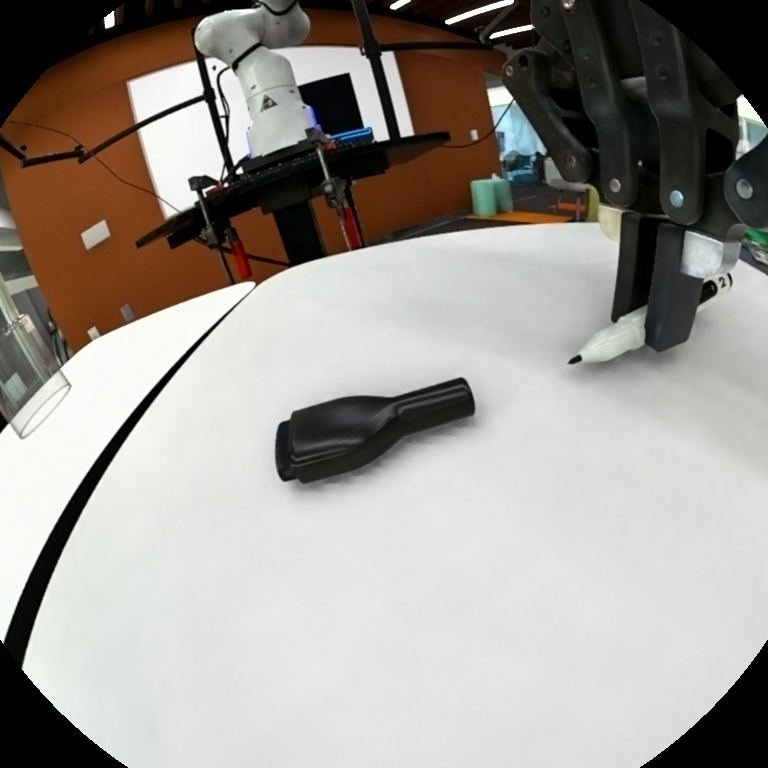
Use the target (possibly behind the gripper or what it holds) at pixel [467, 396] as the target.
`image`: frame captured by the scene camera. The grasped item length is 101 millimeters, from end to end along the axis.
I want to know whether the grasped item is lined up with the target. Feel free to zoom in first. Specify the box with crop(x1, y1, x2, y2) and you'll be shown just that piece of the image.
crop(390, 230, 650, 490)
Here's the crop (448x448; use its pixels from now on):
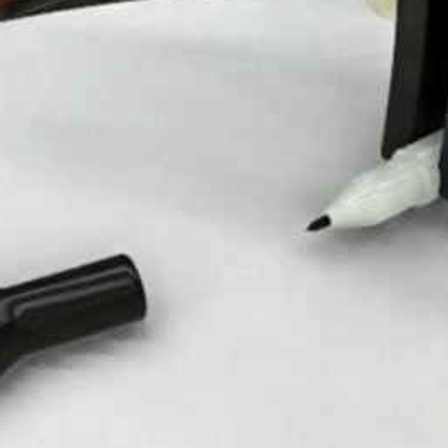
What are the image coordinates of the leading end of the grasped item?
(304, 231)
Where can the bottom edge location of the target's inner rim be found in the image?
(142, 315)
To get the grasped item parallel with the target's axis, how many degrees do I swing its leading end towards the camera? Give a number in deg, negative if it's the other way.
4.9
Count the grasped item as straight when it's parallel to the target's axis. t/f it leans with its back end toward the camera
true
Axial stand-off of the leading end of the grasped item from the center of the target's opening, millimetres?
30.4 mm
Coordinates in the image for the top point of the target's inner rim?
(124, 257)
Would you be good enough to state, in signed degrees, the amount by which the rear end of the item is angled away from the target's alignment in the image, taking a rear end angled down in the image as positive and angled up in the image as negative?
-5.6°
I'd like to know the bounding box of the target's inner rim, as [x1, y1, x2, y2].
[122, 257, 146, 314]
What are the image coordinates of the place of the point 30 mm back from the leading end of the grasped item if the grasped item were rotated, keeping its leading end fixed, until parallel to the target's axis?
(421, 189)
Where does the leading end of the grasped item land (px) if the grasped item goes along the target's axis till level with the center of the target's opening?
(134, 287)
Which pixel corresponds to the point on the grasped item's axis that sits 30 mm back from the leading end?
(423, 171)
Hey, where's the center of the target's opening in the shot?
(134, 286)
